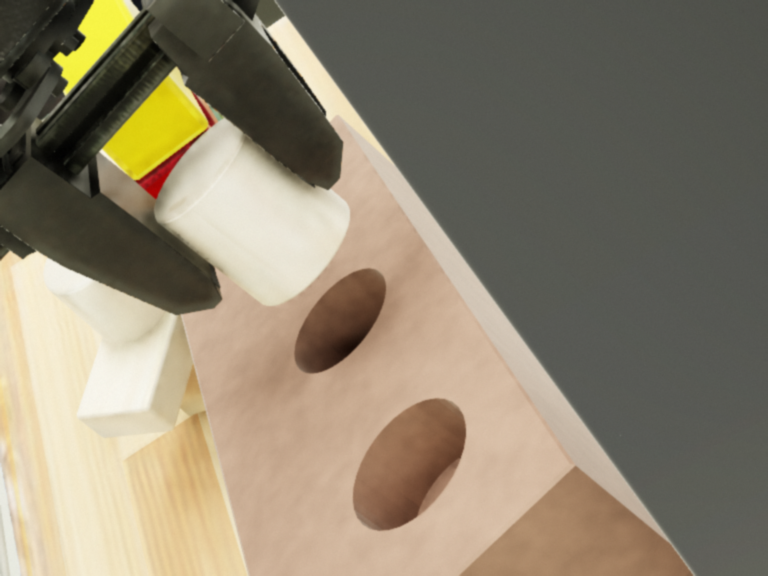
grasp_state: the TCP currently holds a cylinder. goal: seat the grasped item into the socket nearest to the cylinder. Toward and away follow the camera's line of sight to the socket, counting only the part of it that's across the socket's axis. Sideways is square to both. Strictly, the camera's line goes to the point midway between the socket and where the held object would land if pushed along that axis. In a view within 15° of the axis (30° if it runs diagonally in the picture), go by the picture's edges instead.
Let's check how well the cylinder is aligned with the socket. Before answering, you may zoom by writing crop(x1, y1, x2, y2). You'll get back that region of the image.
crop(150, 126, 600, 576)
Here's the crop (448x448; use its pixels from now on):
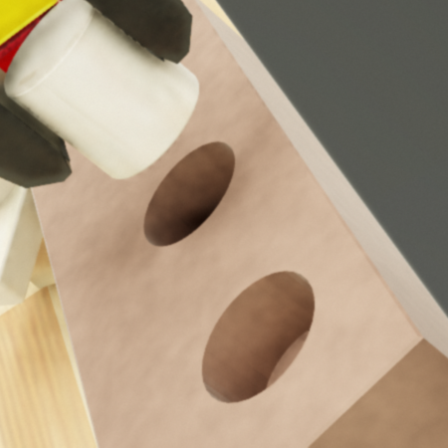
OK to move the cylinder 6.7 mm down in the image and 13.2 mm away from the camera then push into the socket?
No. Swing the cylinder's rear end 2° towards the camera, pivoting on its leading end. Then make that move, and slide it straight in.
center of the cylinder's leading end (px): (153, 126)
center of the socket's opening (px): (188, 193)
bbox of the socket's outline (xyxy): [143, 141, 234, 246]
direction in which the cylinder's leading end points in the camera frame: [0.69, 0.57, 0.45]
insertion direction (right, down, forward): [0.67, 0.56, 0.48]
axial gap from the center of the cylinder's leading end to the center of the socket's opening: 24.0 mm
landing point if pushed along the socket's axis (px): (228, 187)
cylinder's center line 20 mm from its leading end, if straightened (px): (86, 71)
